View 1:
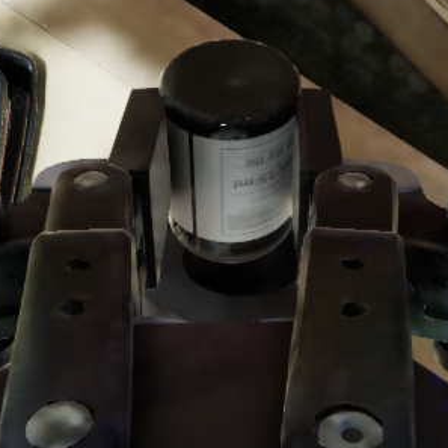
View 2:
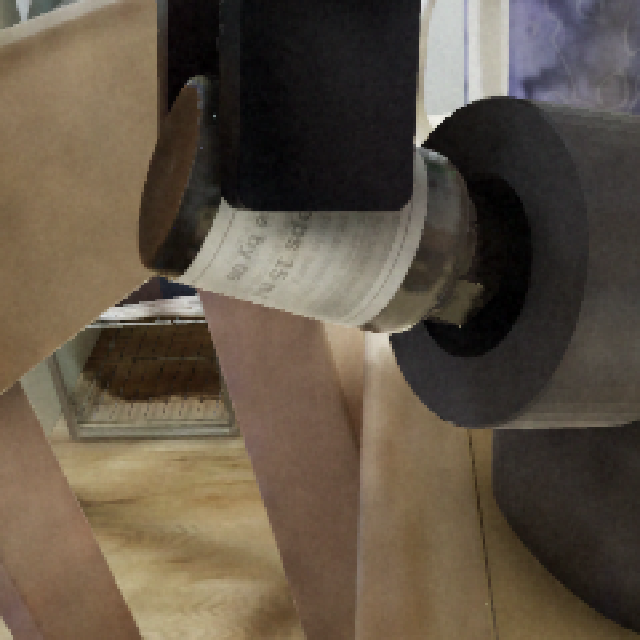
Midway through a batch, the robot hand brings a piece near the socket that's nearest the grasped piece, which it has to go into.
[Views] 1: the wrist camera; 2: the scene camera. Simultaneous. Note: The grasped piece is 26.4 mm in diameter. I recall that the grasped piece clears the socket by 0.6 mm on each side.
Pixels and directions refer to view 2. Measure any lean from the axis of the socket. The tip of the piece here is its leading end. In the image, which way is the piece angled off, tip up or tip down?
Tip down
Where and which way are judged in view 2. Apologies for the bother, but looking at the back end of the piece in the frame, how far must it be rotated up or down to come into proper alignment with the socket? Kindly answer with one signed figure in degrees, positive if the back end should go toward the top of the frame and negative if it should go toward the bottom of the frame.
-12.0°
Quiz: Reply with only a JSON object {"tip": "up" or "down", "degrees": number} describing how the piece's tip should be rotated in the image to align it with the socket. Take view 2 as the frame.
{"tip": "up", "degrees": 12.0}
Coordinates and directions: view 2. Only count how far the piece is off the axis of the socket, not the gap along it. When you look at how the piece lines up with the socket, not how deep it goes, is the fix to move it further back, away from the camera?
Yes
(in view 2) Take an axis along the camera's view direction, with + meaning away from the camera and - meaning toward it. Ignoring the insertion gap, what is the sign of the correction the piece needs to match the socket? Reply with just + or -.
+
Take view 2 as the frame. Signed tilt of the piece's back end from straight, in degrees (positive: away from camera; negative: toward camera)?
+2.1°
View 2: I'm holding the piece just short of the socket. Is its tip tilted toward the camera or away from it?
Toward the camera.
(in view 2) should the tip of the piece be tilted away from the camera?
yes
